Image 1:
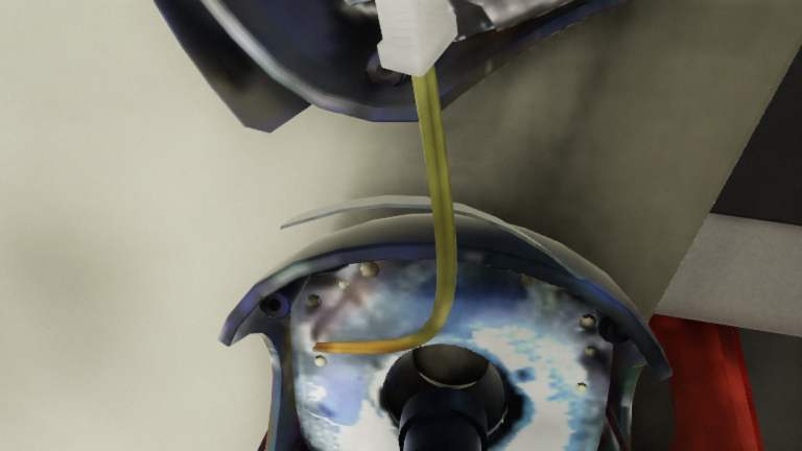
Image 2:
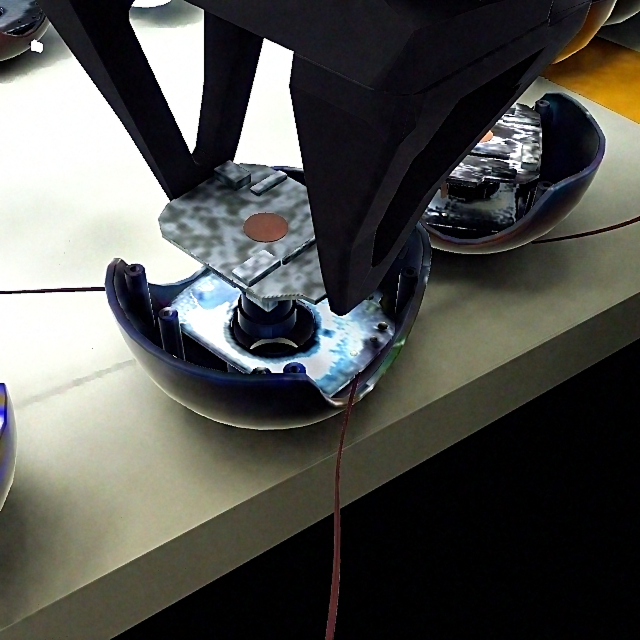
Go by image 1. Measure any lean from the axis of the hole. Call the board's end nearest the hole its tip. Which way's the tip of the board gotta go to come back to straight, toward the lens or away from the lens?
Away

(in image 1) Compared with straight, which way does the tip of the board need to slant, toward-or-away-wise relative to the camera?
Away from the camera

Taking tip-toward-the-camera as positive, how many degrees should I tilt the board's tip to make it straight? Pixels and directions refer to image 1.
-2.0 degrees

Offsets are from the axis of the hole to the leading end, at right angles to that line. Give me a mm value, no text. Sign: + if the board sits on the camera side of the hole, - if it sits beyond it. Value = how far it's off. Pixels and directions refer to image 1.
-2.5

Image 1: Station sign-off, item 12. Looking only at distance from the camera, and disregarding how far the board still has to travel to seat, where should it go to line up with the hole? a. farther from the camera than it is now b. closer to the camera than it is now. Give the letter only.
b

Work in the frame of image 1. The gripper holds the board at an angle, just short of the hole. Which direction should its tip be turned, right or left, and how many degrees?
Right, 3.6 degrees
